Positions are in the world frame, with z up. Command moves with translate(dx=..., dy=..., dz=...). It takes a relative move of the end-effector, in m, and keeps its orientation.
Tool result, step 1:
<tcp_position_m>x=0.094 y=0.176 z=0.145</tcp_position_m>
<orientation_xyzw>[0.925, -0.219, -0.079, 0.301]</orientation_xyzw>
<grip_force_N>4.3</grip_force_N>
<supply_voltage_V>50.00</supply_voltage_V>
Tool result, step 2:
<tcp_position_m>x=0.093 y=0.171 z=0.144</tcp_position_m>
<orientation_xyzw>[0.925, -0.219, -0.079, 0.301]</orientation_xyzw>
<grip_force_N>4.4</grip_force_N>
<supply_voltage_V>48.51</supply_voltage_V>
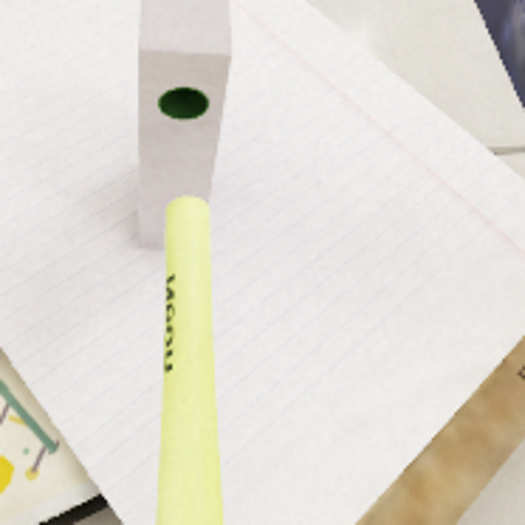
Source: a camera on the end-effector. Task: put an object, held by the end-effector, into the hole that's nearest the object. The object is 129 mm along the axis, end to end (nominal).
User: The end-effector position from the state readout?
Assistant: x=0.093 y=0.171 z=0.144

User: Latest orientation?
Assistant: [0.925, -0.219, -0.079, 0.301]

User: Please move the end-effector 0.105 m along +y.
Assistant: translate(dx=0.000, dy=0.105, dz=0.000)
